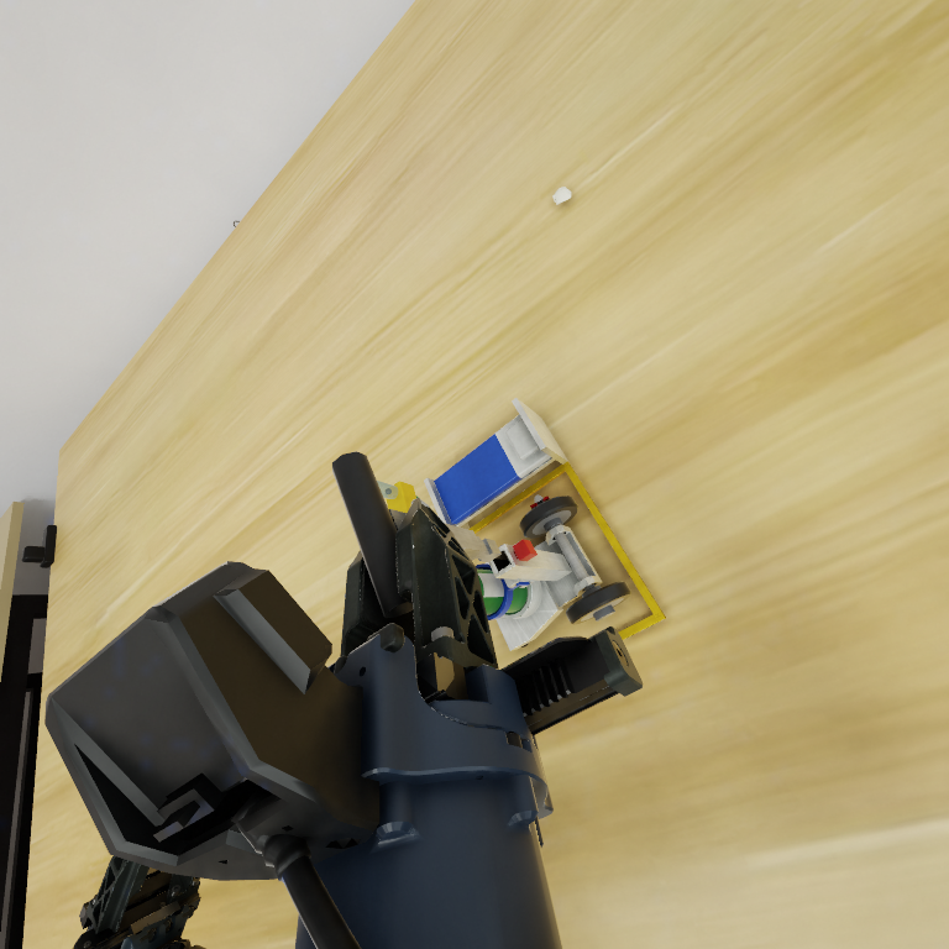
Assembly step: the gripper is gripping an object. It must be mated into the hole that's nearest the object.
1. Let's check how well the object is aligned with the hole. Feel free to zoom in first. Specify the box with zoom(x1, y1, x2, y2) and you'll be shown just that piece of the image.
zoom(440, 450, 570, 580)
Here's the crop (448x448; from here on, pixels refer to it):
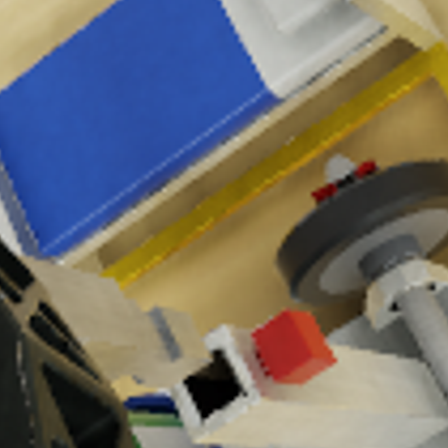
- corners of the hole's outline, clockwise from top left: (172, 372), (217, 341), (243, 394), (197, 425)
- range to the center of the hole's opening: 26.2 cm
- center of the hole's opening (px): (207, 383)
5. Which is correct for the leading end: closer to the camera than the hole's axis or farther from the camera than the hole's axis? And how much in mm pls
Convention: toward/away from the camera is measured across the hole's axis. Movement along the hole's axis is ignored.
closer, 5.4 mm
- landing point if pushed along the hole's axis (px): (238, 360)
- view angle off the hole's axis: 29°
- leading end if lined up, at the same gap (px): (156, 377)
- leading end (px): (188, 352)
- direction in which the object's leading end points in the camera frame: [0.45, 0.23, 0.86]
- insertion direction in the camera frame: [0.53, 0.22, 0.82]
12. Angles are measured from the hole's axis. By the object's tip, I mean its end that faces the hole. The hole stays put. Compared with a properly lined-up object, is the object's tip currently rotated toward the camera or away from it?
The tip is rotated 5° away from the camera.
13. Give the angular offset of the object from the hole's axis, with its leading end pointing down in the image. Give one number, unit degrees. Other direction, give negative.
+1
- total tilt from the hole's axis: 5°
